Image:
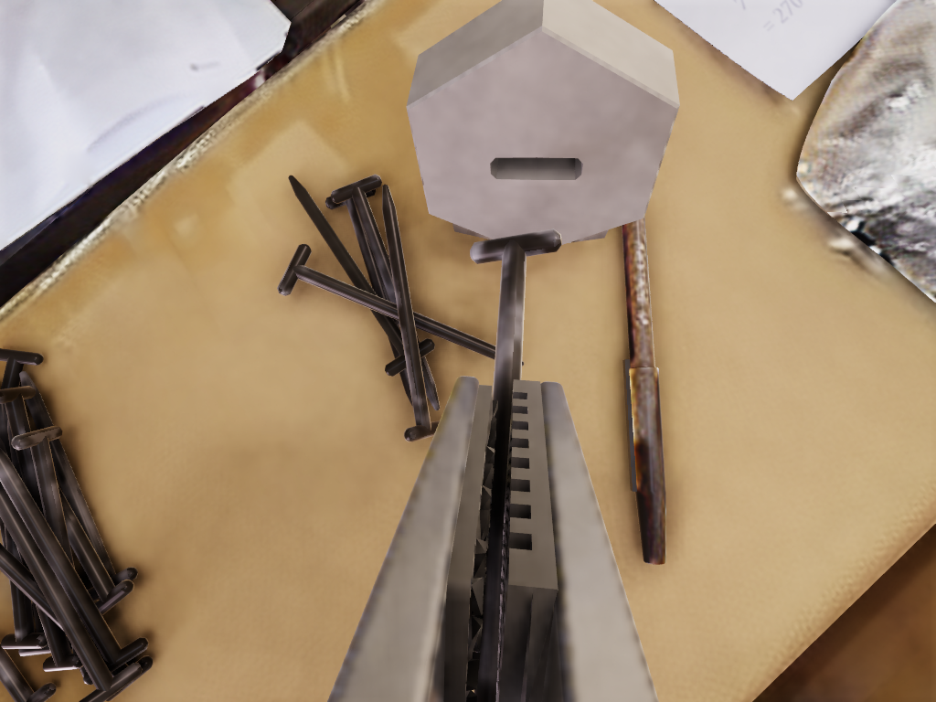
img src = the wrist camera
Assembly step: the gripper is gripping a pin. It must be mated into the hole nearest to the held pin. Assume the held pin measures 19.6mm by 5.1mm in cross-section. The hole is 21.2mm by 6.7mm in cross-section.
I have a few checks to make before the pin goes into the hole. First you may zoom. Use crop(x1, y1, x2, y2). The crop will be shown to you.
crop(300, 122, 880, 702)
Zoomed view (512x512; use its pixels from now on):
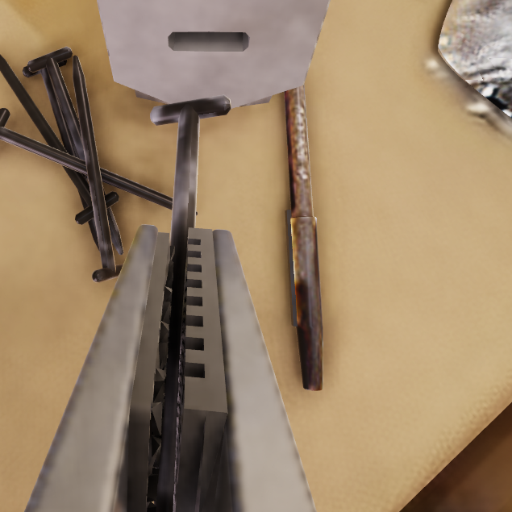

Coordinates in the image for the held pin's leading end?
x=190, y=103

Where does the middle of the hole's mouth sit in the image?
x=208, y=41

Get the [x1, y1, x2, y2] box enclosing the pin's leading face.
[149, 90, 232, 115]

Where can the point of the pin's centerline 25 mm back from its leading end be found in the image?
x=185, y=193

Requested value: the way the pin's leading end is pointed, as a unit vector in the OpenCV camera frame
[0.09, -0.88, 0.46]

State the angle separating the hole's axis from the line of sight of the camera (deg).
43

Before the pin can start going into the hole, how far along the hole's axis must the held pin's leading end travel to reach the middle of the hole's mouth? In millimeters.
20.8 mm

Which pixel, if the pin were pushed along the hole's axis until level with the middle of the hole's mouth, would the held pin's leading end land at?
x=194, y=41

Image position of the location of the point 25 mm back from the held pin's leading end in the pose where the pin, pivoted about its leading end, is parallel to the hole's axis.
x=183, y=193

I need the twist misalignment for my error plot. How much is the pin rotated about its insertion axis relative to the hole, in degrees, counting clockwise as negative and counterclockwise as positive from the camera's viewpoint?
16°

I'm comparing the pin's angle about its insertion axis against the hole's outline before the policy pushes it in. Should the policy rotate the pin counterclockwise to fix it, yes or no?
No.

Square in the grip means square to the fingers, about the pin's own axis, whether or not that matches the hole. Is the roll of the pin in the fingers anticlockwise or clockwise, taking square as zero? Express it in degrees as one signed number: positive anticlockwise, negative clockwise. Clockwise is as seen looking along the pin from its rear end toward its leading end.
+19
